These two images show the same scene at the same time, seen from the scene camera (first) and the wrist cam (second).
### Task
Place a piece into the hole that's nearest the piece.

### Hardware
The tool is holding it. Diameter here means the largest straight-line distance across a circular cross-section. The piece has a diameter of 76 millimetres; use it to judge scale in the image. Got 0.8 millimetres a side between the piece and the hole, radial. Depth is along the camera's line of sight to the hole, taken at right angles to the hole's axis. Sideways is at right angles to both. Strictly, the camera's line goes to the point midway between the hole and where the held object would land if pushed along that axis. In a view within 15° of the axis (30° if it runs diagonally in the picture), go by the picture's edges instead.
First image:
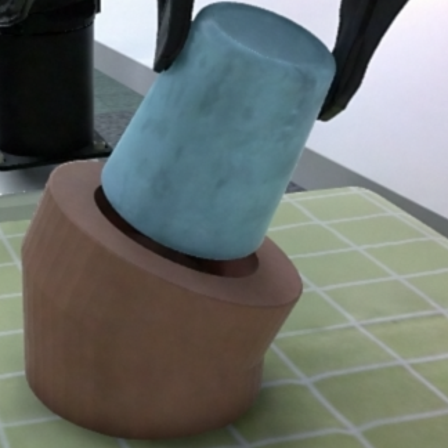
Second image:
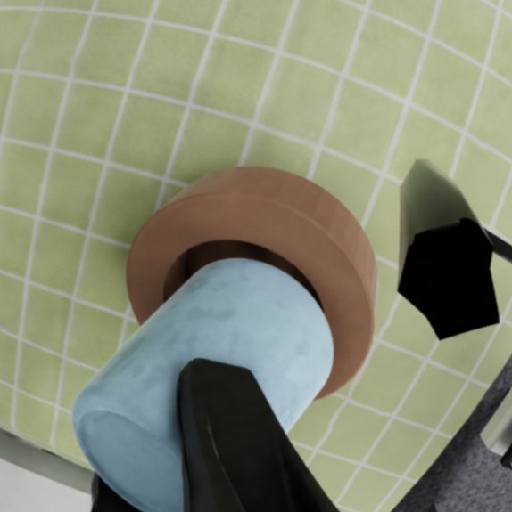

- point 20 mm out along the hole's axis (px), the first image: [197, 187]
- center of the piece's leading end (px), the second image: [250, 339]
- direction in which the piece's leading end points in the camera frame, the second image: [0.53, -0.48, 0.70]
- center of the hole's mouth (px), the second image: [240, 317]
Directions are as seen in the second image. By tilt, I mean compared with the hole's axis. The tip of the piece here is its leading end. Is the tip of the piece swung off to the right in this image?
Yes.
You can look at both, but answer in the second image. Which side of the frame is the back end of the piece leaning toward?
Left
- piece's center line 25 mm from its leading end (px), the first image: [206, 156]
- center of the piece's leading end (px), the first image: [182, 203]
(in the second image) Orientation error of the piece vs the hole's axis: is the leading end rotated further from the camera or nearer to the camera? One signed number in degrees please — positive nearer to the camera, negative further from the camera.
-5
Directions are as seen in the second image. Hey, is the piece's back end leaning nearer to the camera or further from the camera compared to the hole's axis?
nearer
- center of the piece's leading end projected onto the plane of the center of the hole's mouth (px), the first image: [174, 218]
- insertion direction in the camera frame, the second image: [0.40, -0.63, 0.67]
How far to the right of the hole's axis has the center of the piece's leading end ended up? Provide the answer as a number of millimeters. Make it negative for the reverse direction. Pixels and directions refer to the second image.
9
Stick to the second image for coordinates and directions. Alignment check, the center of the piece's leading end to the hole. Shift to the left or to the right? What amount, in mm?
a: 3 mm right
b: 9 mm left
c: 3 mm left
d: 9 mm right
b
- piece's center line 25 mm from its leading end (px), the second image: [223, 370]
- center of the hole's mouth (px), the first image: [176, 227]
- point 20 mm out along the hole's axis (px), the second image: [224, 345]
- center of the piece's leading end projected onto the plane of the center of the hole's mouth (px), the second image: [255, 328]
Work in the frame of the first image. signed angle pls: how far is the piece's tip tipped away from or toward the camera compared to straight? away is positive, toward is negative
+12°
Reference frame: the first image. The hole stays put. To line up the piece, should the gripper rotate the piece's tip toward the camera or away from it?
Rotate the tip 12° toward the camera.
